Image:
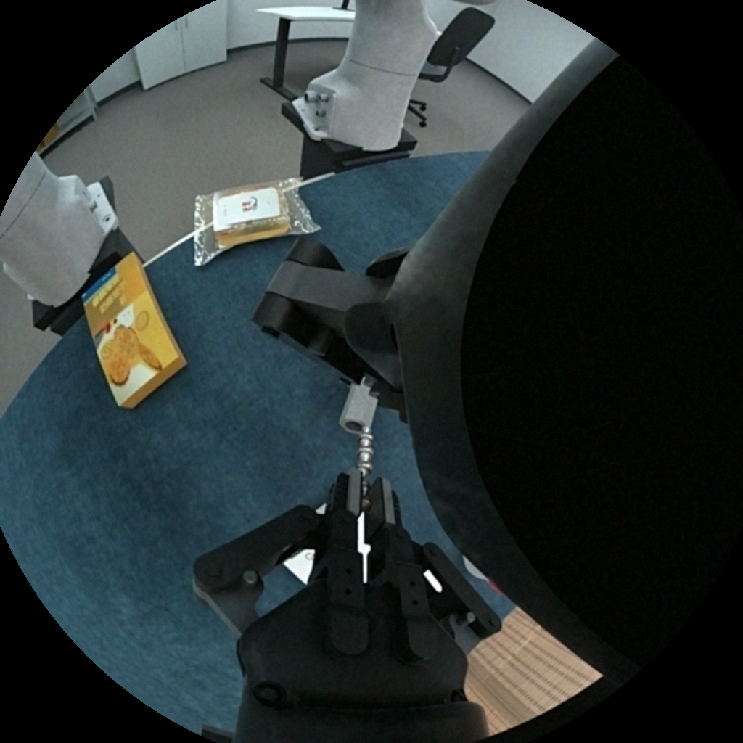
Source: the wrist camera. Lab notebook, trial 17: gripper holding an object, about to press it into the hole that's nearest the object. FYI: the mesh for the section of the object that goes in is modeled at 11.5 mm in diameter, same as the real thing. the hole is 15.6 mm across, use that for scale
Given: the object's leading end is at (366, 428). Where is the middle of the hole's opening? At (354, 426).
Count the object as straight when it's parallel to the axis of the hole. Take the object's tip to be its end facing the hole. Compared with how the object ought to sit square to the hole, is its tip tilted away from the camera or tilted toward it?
Away from the camera

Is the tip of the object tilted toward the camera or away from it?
away

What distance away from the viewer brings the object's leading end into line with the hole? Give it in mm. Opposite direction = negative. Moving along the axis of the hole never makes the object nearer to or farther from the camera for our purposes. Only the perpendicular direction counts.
6.2
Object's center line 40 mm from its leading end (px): (364, 462)
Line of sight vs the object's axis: 35°
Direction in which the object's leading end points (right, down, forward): [0.02, -0.39, 0.92]
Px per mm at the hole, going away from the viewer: 0.6
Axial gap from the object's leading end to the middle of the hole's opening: 2.4 mm
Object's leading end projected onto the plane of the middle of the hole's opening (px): (366, 426)
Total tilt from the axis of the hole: 27°
